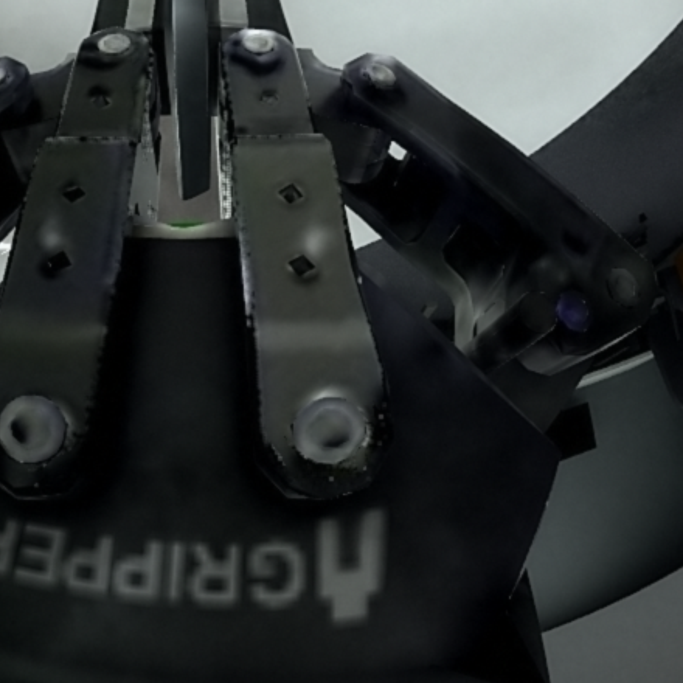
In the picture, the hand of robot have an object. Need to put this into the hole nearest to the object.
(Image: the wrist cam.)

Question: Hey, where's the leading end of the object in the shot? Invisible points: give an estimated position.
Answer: [194, 192]
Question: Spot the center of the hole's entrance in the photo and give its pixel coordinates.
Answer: [185, 229]
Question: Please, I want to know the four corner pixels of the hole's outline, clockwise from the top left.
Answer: [169, 224], [201, 223], [202, 234], [169, 235]
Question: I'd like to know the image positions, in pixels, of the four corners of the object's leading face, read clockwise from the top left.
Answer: [178, 195], [206, 183], [210, 189], [182, 202]
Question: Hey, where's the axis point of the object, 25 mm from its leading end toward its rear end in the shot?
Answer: [192, 145]
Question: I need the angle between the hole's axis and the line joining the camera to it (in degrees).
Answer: 27.4
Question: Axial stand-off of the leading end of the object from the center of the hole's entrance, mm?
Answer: 28 mm
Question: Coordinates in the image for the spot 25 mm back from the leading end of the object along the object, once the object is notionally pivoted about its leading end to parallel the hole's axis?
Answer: [193, 150]
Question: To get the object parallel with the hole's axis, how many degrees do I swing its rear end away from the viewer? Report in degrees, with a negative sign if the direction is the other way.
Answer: -4.7
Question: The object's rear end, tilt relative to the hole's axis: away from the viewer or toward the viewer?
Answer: Away
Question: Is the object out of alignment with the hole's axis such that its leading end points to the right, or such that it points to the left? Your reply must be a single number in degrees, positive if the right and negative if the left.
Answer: 0.7
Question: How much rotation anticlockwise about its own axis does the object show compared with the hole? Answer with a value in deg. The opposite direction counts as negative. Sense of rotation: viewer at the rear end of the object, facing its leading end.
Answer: 26.5
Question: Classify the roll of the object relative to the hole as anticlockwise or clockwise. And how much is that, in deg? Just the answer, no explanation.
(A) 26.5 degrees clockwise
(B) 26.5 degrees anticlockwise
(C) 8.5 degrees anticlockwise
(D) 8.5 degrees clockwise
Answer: B
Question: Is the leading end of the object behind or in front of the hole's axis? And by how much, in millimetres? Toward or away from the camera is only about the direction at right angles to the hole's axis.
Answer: 0 mm
